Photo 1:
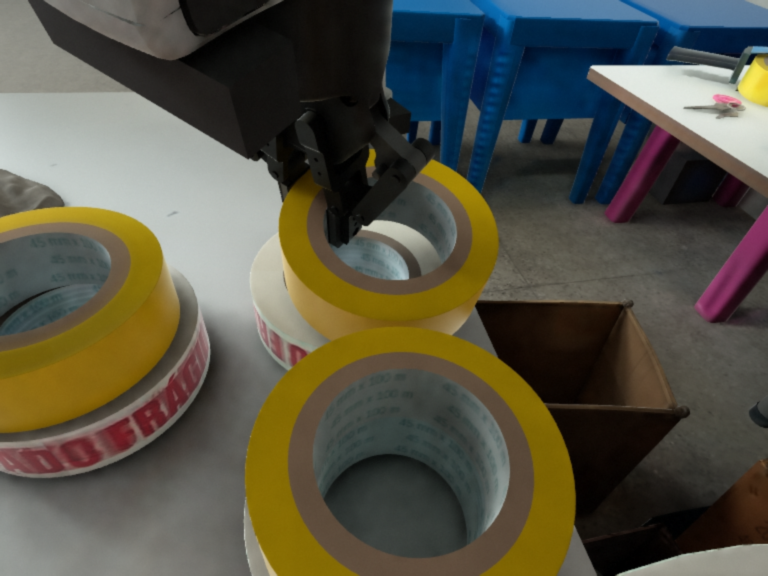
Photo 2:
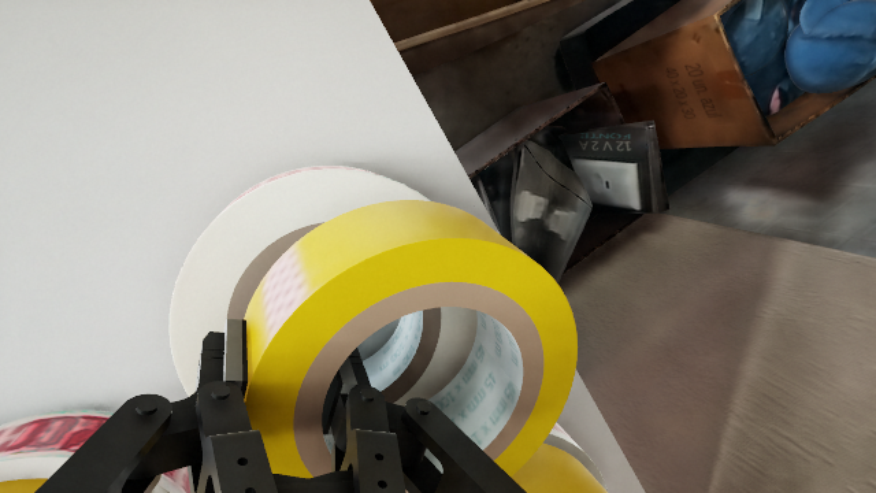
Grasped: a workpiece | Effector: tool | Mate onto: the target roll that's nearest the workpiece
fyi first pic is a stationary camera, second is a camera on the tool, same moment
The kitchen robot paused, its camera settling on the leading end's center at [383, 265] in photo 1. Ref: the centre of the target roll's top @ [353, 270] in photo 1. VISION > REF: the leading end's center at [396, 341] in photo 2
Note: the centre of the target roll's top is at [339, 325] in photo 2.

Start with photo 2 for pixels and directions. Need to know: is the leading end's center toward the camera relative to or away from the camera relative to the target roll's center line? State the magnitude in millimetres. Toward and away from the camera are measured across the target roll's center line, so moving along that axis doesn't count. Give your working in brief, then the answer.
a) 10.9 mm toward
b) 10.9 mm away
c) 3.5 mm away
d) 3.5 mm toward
Photo 2: leading end at [396, 341], target roll at [339, 325]
Photo 1: leading end at [383, 265], target roll at [353, 270]
Let g be the gap along the axis, d the offset away from photo 2's camera, and s the offset to the right in photo 2
s ≈ 20.2 mm
In photo 2 it looks 13.3 mm out along the axis: 0.34 g + 0.93 d - 0.11 s = 13.3
In photo 1 it looks 4.1 mm out along the axis: 0.74 g - 0.67 d - 0.02 s = 4.1
Solving: g = 15.9 mm, d = 10.9 mm
So: b
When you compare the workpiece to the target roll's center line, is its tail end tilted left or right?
right
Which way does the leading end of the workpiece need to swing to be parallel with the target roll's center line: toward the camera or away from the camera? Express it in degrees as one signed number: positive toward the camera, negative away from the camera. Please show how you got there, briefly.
Leading end at [396, 341]
30 mm back along its center line: [418, 382]
If it were straight, that would be at [411, 369]
The difference has a component of 15.5 px away from the camera
At about 2.36 px/mm, that's 15.5 / 2.36 = 6.6 mm
Its tail end leans asin(6.6 / 30) = 13° that way, so its leading end points toward the camera
So: -13
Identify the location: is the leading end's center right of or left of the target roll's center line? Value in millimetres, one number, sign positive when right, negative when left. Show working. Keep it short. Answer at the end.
Leading end at [396, 341], target roll at [339, 325]
Gap along the axis ≈ 16.0 mm
Pushed straight on, it lands at [389, 328]
Its miss has a component of 44.9 px right
Scale that way ≈ 2.22 px/mm
Offset = 44.9 / 2.22 = 20.2 mm
So: 20.2
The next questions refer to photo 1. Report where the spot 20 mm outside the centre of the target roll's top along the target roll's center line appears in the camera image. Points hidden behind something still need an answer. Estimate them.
[354, 248]
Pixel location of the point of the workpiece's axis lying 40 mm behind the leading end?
[390, 226]
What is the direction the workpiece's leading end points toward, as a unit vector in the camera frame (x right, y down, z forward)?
[-0.10, 0.54, 0.84]
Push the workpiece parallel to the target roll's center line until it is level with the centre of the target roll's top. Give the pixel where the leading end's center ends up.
[381, 283]
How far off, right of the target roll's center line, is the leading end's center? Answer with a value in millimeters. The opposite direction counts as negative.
20.2
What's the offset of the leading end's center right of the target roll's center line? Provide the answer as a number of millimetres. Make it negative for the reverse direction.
20.2
